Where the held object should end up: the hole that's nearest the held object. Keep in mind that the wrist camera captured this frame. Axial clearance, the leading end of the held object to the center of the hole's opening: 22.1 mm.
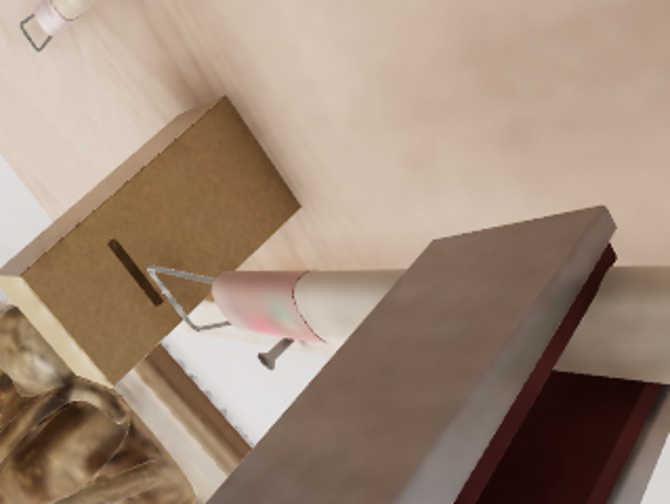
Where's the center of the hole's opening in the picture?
(135, 273)
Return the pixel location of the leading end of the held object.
(169, 298)
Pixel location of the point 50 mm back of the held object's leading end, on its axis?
(273, 304)
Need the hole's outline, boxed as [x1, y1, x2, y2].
[106, 236, 164, 308]
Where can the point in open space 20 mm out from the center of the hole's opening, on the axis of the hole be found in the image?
(164, 273)
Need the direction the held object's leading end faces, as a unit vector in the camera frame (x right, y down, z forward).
[-0.41, -0.07, 0.91]
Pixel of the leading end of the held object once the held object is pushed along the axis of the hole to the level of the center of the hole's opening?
(137, 296)
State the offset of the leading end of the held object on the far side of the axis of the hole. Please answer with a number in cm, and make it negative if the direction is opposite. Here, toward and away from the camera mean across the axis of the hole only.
0.1
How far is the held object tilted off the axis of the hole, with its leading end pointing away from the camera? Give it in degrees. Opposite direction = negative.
-1
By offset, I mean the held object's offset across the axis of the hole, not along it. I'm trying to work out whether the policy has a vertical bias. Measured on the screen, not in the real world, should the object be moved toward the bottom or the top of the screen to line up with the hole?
Top
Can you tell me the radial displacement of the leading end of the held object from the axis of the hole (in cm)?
0.7 cm
